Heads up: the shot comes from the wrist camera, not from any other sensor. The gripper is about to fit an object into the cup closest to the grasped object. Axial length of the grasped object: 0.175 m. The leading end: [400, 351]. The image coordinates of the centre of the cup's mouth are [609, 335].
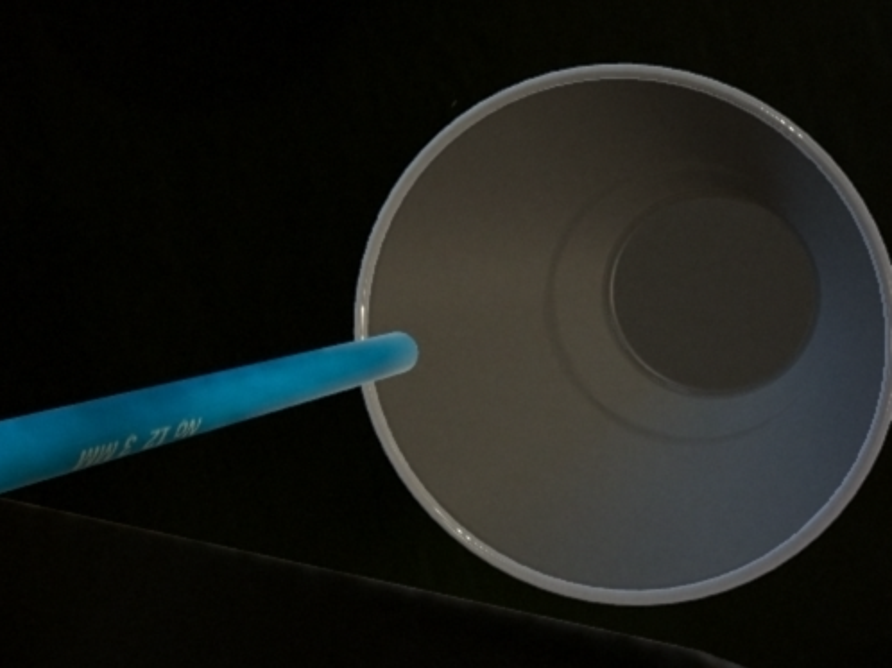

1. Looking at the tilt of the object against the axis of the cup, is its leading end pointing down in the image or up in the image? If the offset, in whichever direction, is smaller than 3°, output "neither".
neither

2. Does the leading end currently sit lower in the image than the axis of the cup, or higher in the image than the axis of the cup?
lower

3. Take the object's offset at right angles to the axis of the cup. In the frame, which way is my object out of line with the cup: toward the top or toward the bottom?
bottom

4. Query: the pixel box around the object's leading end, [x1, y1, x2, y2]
[381, 331, 420, 372]

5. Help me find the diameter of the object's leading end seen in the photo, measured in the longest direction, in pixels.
41 px

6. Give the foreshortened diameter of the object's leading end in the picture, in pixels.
39 px

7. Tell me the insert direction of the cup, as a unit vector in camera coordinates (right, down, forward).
[0.39, -0.01, 0.92]

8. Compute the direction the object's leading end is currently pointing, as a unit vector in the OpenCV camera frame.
[0.43, -0.02, 0.90]

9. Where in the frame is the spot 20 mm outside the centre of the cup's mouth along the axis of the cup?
[590, 343]

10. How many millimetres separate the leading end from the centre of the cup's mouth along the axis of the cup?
Unclear when looking along the axis: about 0 to 31 mm. A look from the side would settle it.

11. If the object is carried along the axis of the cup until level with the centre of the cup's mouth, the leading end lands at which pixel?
[433, 342]
